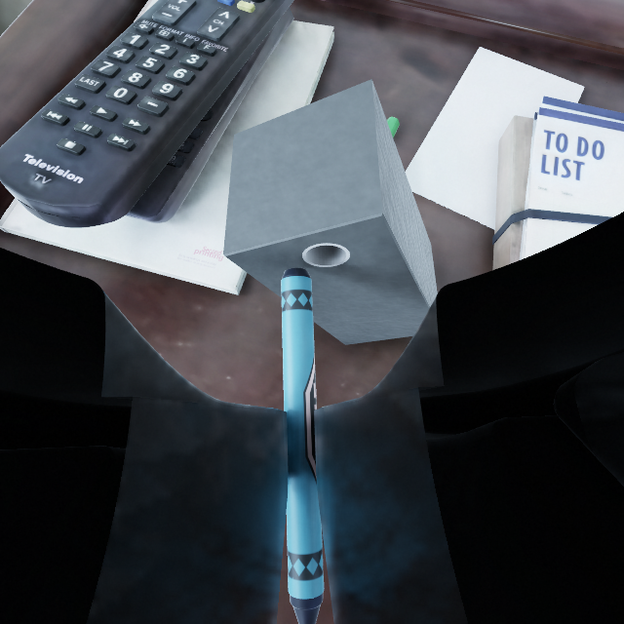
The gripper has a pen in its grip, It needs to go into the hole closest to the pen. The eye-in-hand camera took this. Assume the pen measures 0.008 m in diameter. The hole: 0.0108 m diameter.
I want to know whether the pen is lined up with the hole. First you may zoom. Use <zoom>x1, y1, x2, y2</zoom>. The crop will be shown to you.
<zoom>190, 220, 390, 420</zoom>
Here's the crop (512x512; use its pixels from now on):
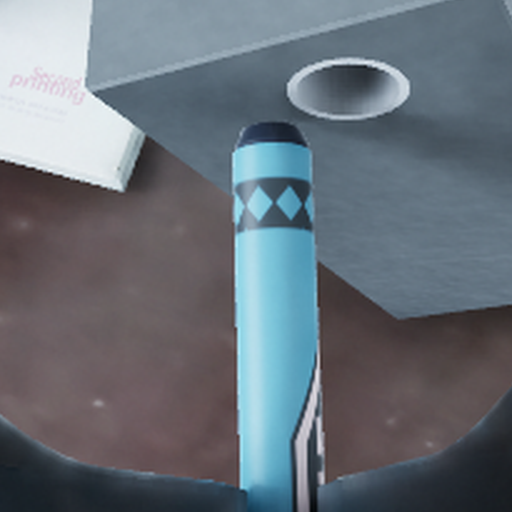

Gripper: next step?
Swing the pen's tail end 2.2° to the left and 9.4° nearer to the camera, pivoting on its leading end. Shift the pen 8 mm to the right. Then push it straight in.
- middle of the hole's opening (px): [348, 90]
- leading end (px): [271, 125]
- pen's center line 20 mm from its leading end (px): [277, 319]
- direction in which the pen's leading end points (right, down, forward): [-0.04, -0.98, 0.21]
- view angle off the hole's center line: 60.5°
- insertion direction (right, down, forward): [0.00, -0.93, 0.36]
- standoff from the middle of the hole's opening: 4 mm
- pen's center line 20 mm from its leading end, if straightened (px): [268, 312]
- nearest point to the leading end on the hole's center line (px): [348, 124]
